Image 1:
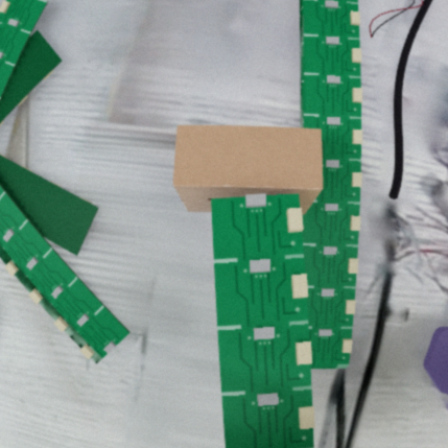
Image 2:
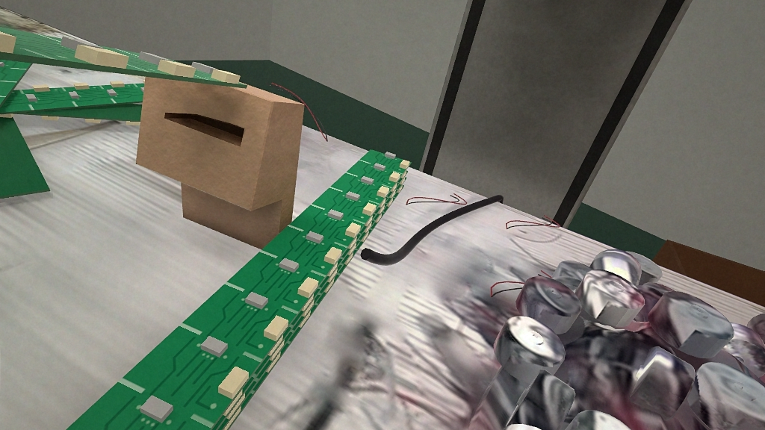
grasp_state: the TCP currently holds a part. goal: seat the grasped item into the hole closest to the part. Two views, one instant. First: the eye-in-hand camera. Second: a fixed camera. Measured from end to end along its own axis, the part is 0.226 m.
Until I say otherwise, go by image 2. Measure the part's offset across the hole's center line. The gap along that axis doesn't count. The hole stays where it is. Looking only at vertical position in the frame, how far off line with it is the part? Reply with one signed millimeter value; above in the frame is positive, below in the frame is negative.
+18 mm
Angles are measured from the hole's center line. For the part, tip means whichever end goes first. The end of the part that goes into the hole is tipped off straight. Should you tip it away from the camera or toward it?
toward
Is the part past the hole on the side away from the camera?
No
